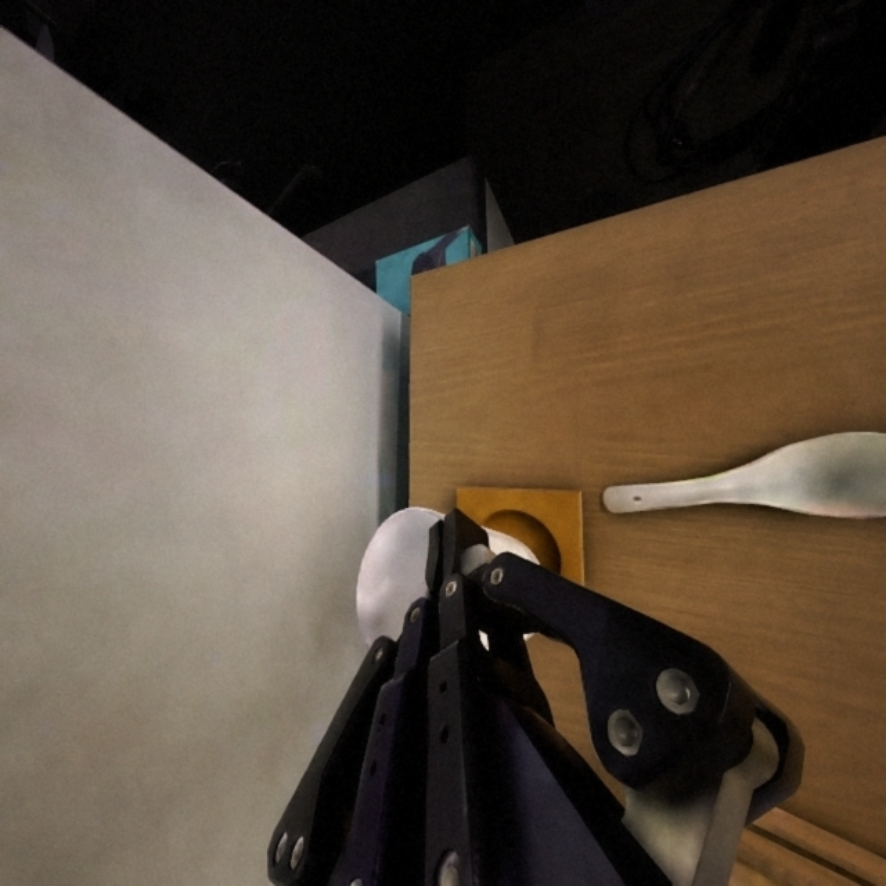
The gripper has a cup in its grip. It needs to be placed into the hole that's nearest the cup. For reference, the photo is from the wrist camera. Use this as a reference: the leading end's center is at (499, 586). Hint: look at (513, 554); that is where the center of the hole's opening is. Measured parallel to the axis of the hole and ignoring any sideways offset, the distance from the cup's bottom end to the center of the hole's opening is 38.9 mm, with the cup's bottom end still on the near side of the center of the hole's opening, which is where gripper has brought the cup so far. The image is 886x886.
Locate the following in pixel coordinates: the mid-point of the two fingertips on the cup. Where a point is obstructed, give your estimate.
(458, 529)

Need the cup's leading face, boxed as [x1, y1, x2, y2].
[459, 535, 547, 645]

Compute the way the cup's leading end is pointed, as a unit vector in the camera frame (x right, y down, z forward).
[0.63, 0.32, 0.71]

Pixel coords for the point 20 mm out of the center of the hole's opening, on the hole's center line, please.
(505, 562)

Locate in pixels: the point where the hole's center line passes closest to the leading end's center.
(497, 571)

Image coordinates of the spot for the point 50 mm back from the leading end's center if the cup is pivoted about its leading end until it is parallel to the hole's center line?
(468, 623)

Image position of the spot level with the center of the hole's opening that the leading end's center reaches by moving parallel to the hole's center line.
(515, 567)

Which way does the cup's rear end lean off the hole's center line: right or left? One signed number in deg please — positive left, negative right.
14

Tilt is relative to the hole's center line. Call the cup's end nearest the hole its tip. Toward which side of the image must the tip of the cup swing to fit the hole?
Left

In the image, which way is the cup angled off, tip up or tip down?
Tip down

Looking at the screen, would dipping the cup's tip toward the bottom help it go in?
No

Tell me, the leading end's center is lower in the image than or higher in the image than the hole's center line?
Lower

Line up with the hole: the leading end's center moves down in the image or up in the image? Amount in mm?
Up, 9.3 mm
